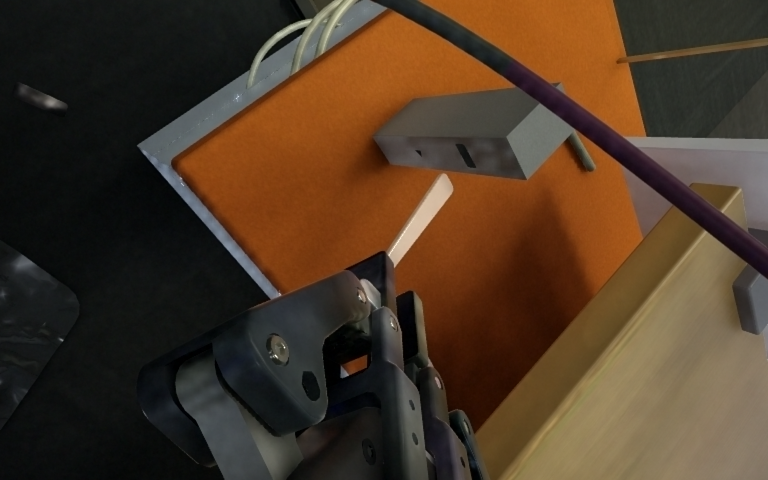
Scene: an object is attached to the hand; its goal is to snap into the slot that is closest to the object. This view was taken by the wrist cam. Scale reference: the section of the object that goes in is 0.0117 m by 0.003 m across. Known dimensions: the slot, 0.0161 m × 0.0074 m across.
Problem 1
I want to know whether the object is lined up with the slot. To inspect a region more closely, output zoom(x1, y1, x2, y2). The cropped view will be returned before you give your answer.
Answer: zoom(350, 100, 510, 260)
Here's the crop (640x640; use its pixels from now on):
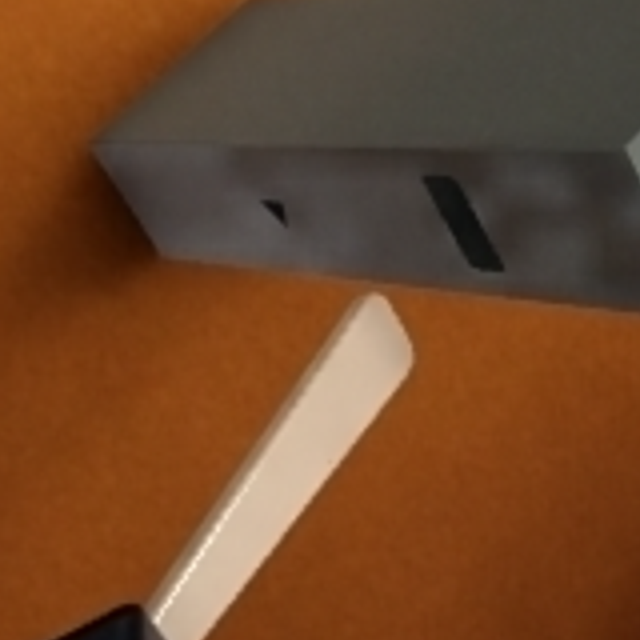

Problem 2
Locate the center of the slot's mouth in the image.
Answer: (463, 224)

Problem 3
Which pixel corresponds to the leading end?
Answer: (392, 322)

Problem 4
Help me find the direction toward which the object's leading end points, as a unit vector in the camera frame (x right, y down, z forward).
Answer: [0.51, -0.67, 0.53]

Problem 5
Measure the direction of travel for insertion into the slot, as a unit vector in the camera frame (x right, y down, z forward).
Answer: [0.69, -0.68, 0.25]

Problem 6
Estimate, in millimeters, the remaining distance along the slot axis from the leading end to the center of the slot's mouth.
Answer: 22.1 mm

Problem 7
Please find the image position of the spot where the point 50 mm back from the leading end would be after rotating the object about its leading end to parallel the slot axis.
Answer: (114, 595)

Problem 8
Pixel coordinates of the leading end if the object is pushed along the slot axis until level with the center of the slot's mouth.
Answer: (505, 210)

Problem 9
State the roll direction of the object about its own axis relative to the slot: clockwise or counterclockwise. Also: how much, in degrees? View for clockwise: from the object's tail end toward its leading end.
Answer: counterclockwise, 1°

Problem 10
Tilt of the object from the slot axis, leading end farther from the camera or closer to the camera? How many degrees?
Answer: farther, 18°

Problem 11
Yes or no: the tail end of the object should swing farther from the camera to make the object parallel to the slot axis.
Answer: yes

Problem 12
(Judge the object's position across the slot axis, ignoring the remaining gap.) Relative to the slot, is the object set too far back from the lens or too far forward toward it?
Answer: Too far forward toward the lens, 10.2 mm.
